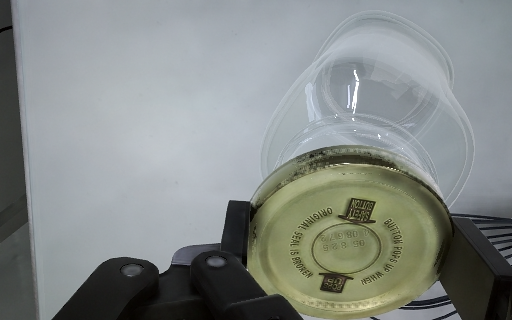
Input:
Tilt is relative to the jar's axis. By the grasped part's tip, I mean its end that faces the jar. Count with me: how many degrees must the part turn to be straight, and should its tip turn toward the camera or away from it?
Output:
7 degrees, away from the camera.
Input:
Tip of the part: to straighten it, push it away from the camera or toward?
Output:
Away
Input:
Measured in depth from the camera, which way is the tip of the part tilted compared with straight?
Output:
Toward the camera
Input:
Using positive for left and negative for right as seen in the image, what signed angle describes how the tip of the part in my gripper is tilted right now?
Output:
14°
